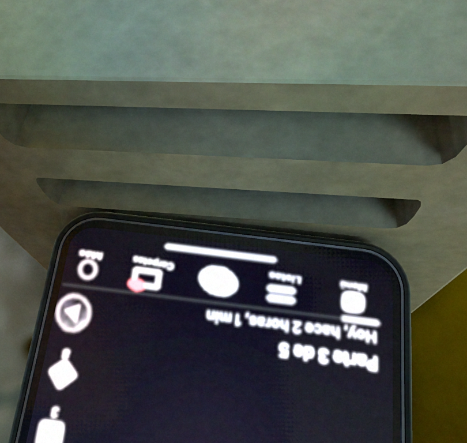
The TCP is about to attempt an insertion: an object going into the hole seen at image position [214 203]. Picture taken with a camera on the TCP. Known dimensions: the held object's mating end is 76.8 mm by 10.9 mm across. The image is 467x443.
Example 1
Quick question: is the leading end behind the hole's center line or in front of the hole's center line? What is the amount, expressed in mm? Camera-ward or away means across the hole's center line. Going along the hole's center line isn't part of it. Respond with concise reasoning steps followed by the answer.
Leading end at (229, 229), hole at (214, 203)
Gap along the axis ≈ 0.9 mm
Pushed straight in, it lands at (229, 226)
Its miss has a component of 21.1 px away from the viewer
Scale that way ≈ 2.19 px/mm
Offset = 21.1 / 2.19 = 9.6 mm
So: Behind, 9.6 mm

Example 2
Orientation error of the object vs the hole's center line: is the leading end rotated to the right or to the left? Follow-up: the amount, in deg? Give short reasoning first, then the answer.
Leading end at (229, 229)
30 mm back along its center line: (213, 366)
If it were straight, that would be at (214, 365)
The difference has a component of 0.6 px to the left
At about 4.97 px/mm, that's 0.6 / 4.97 = 0.1 mm
Its back end leans asin(0.1 / 30) = 0° that way
So: 0°

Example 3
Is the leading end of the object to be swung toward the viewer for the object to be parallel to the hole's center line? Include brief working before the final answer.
If it were straight, the object would be seen about 63° from end-on
It's seen about 74° from end-on
Its back end leans 74 - 63 = 11° away from the viewer, so its leading end points toward the viewer
So: No

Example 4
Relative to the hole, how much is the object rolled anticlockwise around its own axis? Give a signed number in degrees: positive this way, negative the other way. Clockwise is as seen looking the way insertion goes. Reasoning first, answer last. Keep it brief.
Across its leading end, its midline runs from (88, 212) to (380, 247)
Matched to the hole, that would run from (91, 216) to (384, 244)
So it's rolled about 5° clockwise
So: -5

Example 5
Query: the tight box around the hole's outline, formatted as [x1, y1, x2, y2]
[32, 177, 425, 229]

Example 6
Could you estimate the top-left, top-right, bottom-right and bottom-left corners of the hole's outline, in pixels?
(32, 177), (425, 200), (403, 229), (53, 205)

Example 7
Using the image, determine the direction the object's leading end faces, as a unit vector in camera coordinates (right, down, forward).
[0.14, -0.95, 0.27]
